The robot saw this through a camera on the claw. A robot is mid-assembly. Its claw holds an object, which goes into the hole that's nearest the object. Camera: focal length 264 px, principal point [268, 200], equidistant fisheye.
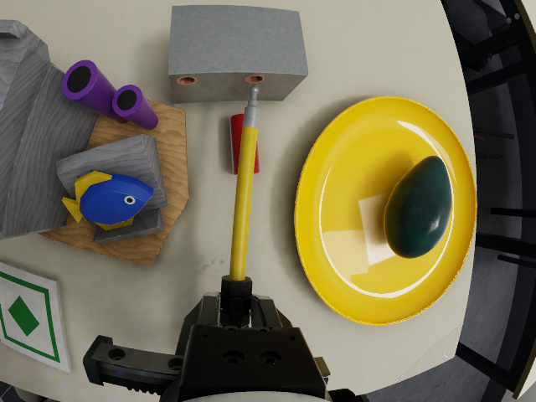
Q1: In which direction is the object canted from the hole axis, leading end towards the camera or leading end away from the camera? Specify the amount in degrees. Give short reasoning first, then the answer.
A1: If it were straight, the object would be seen about 67° from end-on
It's seen about 63° from end-on
Its tail end leans 67 - 63 = 4° towards the camera, so its leading end points away from the camera
Answer: away, 4°
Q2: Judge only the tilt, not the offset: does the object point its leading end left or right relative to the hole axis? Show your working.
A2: Leading end at [254, 83]
50 mm back along its center line: [246, 161]
If it were straight, that would be at [261, 162]
The difference has a component of 14.2 px left
At about 1.7 px/mm, that's 14.2 / 1.7 = 8.4 mm
Its tail end leans asin(8.4 / 50) = 10° that way, so its leading end points right
Answer: right
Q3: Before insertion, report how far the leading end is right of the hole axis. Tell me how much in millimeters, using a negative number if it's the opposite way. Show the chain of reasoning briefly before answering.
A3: Leading end at [254, 83], hole at [254, 79]
Gap along the axis ≈ 3.5 mm
Pushed straight in, it lands at [254, 79]
Its miss has a component of 0.2 px left
Scale that way ≈ 1.59 px/mm
Offset = 0.2 / 1.59 = 0.1 mm
Answer: -0.1
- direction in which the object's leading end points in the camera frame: [0.09, -1.00, 0.03]
